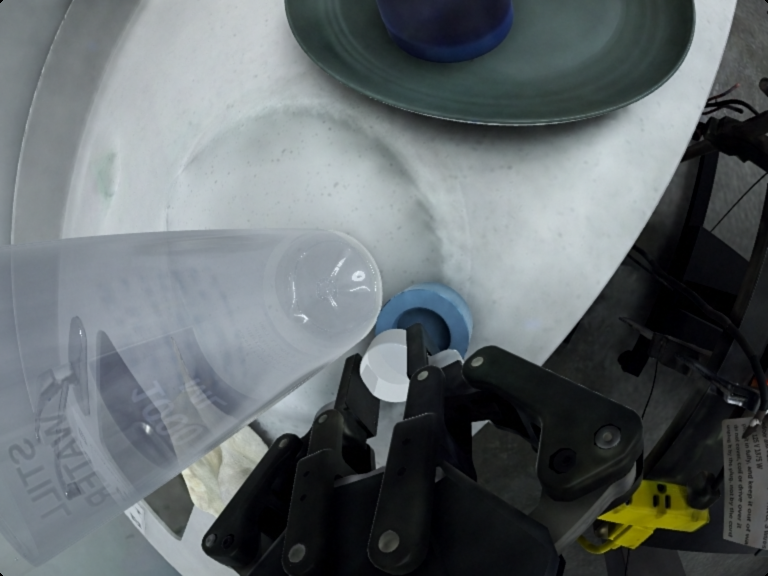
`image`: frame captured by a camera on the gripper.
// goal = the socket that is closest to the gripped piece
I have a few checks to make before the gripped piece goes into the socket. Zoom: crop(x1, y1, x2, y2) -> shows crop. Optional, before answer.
crop(300, 270, 460, 430)
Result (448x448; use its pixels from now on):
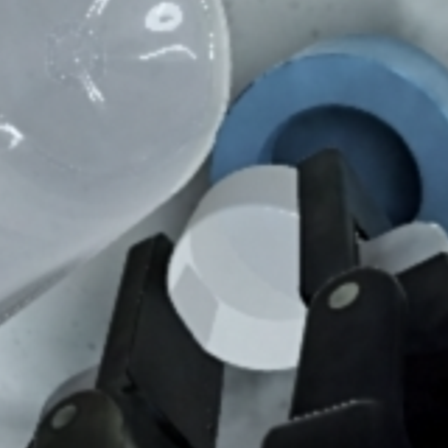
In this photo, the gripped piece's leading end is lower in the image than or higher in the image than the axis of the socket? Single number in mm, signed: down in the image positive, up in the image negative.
8.3
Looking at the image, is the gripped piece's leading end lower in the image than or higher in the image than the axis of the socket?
Lower
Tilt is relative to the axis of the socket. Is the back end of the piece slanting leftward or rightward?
It slants rightward.
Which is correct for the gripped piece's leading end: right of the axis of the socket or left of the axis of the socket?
Left
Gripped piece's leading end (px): [273, 245]
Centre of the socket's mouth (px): [336, 188]
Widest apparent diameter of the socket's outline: 172 px
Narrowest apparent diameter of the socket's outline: 160 px
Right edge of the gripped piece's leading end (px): [360, 249]
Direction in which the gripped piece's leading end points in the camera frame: [0.16, -0.20, 0.97]
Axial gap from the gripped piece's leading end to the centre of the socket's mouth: 9.4 mm
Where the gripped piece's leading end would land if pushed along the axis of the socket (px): [288, 227]
